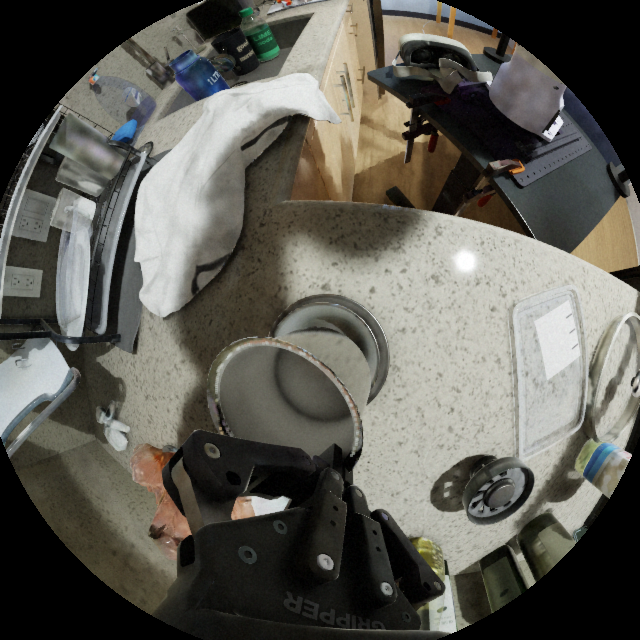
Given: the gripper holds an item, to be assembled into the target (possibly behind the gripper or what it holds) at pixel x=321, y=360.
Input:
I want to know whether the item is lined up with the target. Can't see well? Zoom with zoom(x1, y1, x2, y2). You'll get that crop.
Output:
zoom(220, 300, 420, 500)
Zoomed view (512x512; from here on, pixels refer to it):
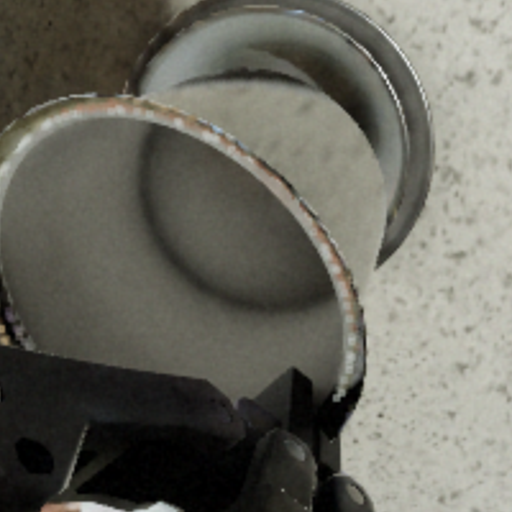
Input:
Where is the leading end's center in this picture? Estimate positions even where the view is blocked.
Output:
(255, 196)
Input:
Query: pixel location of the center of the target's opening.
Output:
(258, 155)
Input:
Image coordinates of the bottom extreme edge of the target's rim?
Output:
(258, 288)
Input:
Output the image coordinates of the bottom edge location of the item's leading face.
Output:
(260, 307)
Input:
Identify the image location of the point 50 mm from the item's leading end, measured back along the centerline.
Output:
(191, 262)
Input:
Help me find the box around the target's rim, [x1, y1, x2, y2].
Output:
[127, 12, 403, 288]
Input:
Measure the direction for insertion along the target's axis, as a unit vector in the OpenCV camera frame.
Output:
[0.22, 0.00, 0.98]
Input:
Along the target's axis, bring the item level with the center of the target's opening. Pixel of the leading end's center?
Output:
(268, 182)
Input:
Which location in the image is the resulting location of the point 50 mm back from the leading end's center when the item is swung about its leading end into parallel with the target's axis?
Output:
(212, 241)
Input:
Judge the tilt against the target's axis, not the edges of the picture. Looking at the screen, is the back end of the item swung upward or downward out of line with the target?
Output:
downward
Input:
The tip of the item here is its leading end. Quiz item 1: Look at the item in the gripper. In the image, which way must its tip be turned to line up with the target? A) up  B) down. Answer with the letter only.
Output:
B
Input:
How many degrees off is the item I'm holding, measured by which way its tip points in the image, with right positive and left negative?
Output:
7°
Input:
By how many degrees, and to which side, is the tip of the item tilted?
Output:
7° to the right
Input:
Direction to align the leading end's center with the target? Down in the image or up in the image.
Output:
up
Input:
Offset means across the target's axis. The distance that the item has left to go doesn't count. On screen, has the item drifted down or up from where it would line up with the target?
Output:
Down
